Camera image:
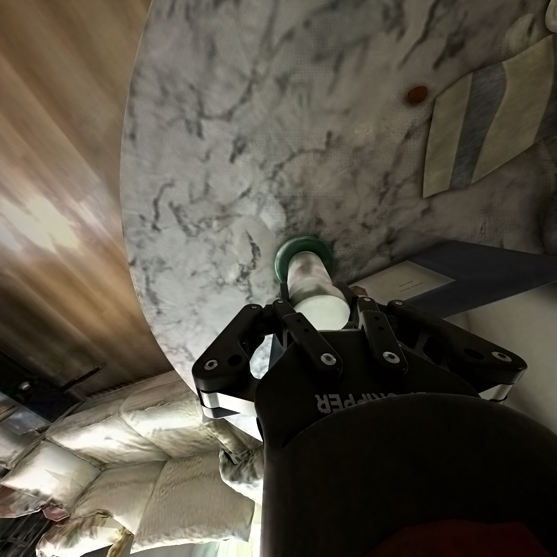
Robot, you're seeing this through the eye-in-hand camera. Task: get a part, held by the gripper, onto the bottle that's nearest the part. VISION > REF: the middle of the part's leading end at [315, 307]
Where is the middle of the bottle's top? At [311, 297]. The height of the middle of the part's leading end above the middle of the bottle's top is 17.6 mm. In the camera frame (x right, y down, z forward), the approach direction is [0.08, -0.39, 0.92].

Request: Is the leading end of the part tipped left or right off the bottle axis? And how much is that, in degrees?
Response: Left, 3 degrees
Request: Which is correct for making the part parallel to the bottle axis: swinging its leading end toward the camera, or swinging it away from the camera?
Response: Away
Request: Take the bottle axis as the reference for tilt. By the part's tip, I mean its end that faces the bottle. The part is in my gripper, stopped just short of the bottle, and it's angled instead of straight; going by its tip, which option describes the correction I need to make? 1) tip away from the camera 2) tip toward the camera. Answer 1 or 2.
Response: 1
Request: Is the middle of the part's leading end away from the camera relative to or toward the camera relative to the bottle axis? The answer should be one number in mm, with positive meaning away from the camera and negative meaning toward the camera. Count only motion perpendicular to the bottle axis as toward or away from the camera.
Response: -0.4
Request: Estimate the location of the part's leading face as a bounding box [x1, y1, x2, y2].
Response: [287, 283, 345, 326]
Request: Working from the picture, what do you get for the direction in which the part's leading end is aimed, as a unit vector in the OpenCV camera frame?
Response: [-0.02, -0.55, 0.84]
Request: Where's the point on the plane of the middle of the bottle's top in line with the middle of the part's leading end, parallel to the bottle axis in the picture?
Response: [313, 296]
